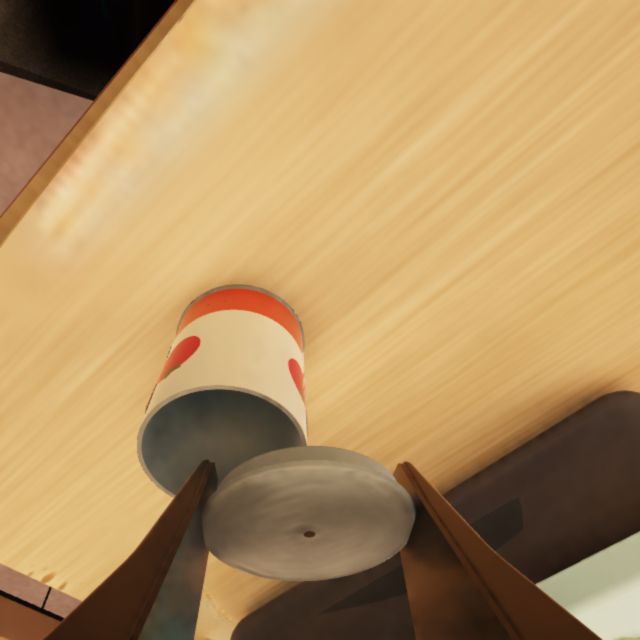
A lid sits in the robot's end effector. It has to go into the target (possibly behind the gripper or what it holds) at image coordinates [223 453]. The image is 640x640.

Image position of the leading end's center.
[308, 502]
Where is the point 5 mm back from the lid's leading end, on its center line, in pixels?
[308, 523]
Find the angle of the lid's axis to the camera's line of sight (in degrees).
59 degrees
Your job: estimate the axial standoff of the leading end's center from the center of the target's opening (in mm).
20.5 mm
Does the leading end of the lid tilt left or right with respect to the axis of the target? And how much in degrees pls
0 degrees
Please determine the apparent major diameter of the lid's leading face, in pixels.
185 px
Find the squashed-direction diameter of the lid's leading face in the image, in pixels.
102 px
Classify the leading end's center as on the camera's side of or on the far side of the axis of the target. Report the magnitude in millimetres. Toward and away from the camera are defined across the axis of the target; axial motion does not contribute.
Camera's side, 6.2 mm
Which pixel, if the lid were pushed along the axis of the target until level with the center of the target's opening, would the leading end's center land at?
[305, 438]
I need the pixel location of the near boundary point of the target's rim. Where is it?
[223, 388]
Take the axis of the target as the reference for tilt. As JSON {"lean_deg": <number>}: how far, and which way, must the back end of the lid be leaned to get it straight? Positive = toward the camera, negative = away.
{"lean_deg": 9}
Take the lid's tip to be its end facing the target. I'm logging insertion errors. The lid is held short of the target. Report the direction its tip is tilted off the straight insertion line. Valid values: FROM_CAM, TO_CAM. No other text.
TO_CAM
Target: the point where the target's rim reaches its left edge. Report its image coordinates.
[140, 450]
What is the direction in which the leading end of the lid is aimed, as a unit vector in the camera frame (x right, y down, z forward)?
[-0.05, -0.62, 0.79]
